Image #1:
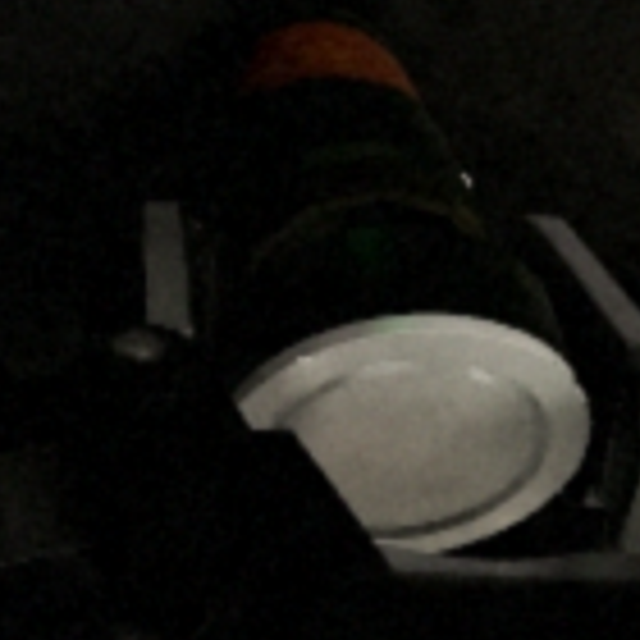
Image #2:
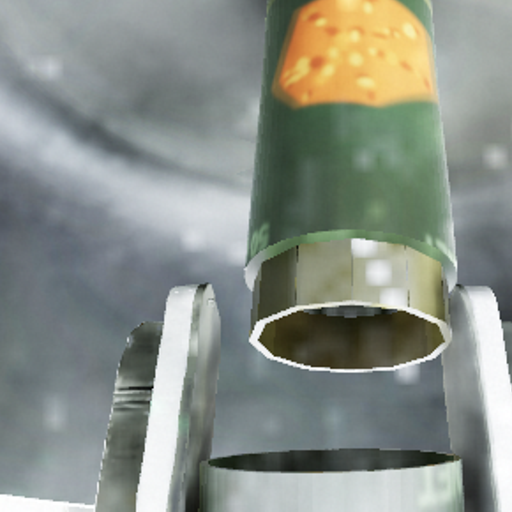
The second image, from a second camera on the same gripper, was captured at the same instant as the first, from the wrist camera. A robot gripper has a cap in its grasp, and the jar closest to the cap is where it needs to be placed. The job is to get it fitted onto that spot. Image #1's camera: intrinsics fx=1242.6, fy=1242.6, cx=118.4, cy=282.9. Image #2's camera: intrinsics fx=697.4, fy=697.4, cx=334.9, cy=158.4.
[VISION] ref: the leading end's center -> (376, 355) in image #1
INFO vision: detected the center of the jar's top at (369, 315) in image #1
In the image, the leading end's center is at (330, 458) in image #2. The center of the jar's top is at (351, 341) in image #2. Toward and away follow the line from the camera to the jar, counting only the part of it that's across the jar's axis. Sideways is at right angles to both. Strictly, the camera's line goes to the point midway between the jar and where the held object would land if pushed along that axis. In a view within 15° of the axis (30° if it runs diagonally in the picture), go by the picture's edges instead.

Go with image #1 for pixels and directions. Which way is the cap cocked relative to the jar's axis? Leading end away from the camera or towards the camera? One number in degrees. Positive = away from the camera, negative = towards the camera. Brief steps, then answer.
If it were straight, the cap would be seen about 33° from end-on
It's seen about 48° from end-on
Its tail end leans 48 - 33 = 15° away from the camera, so its leading end points towards the camera
So: -15
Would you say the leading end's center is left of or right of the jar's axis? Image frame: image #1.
Left
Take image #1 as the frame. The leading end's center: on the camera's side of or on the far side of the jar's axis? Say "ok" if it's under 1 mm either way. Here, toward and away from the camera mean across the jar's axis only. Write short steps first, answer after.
Image #1: leading end at (376, 355), jar at (369, 315)
Image #2: leading end at (330, 458), jar at (351, 341)
Let g be the gap along the axis, d the offset away from image #1's camera, and s the offset to the right in image #1
s ≈ -0.6 mm
In image #1 it looks 4.7 mm out along the axis: 0.51 g + 0.86 d = 4.7
In image #2 it looks 17.5 mm out along the axis: 0.94 g + 0.31 d - 0.12 s = 17.5
Solving: g = 20.8 mm, d = -6.9 mm
So: Camera's side
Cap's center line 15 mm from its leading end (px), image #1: (399, 458)
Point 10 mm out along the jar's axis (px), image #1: (381, 354)
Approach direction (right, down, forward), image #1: [0.02, -0.47, 0.88]
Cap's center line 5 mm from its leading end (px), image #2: (331, 494)
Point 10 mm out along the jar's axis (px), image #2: (351, 399)
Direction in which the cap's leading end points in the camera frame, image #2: [-0.02, -0.95, 0.32]
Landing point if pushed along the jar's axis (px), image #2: (333, 329)
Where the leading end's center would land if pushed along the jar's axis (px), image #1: (350, 273)
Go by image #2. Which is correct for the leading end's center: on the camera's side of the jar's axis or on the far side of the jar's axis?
Camera's side
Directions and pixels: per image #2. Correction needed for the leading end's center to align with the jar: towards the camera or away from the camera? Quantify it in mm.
Away, 6.2 mm
